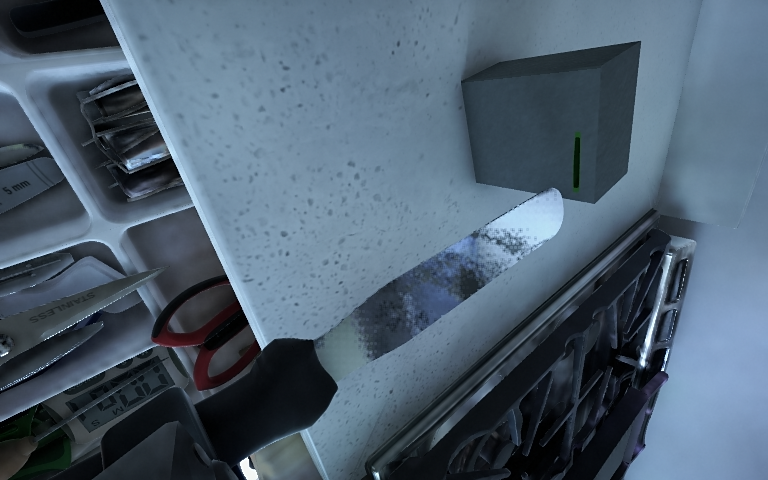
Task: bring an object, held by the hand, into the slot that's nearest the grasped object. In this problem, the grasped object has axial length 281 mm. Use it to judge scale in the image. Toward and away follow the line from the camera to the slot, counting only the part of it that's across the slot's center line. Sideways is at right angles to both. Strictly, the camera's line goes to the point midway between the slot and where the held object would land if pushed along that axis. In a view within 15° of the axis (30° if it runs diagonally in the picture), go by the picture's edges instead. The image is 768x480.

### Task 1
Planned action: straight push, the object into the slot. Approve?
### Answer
No. Tilt the object's tail end 6° toward the bottom of the picture, pivoting on its leading end. Shift the object 12 mm toward the top of the picture and 8 mm toward the viewer. Then push it straight in.

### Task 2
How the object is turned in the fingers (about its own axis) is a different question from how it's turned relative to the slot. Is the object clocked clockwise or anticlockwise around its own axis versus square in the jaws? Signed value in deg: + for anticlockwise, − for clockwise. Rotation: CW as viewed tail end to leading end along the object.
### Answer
8

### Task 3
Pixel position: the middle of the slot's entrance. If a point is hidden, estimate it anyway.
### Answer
(576, 163)

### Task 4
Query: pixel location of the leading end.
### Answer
(562, 205)

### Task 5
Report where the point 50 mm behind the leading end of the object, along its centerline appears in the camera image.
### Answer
(500, 246)

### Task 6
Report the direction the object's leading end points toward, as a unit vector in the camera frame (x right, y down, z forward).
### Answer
[0.81, -0.43, 0.39]

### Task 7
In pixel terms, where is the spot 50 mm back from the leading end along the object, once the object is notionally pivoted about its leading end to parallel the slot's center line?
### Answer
(506, 255)

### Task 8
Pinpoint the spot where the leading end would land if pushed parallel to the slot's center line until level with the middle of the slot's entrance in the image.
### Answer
(583, 187)

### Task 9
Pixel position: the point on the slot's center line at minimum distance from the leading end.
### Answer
(555, 181)

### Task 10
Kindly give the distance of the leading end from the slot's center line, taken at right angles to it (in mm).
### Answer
15 mm
